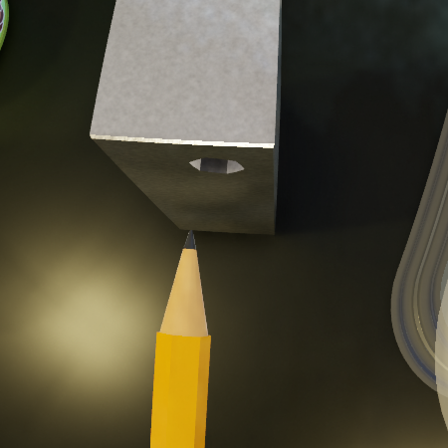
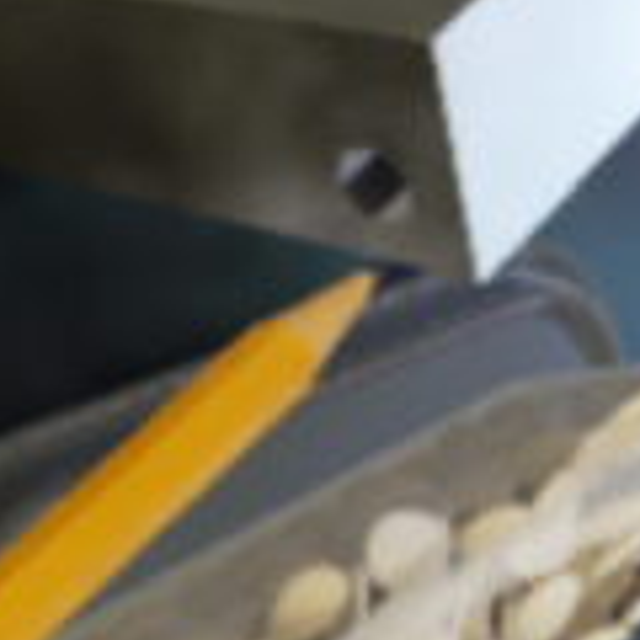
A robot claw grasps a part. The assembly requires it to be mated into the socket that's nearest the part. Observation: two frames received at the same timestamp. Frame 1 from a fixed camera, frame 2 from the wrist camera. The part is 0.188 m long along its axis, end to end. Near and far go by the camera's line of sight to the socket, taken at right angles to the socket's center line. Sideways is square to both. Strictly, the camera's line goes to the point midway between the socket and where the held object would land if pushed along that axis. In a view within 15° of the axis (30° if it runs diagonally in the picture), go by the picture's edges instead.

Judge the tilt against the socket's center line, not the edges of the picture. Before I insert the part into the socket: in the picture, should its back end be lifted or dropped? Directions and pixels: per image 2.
Dropped
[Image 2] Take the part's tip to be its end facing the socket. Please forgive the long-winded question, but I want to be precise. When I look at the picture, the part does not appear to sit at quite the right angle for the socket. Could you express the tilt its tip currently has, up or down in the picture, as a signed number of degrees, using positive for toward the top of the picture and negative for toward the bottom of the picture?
-1.6°
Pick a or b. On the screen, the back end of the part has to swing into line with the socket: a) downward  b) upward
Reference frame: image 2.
a
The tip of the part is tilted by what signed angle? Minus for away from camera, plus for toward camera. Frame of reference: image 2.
+2.3°
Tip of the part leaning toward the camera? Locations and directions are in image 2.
Yes
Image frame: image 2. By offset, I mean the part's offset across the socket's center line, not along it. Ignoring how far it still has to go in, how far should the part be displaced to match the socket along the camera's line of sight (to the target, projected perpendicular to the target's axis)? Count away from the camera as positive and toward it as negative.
+8.9 mm
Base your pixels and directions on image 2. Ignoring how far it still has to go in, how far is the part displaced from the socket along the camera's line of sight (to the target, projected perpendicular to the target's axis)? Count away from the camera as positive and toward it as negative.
-8.9 mm
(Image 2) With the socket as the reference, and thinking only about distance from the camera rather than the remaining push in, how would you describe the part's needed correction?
Further from the camera
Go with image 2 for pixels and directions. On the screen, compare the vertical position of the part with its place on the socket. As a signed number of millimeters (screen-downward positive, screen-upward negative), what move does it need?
-6.4 mm
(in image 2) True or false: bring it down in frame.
False
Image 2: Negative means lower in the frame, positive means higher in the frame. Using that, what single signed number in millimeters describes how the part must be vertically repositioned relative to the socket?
+6.4 mm
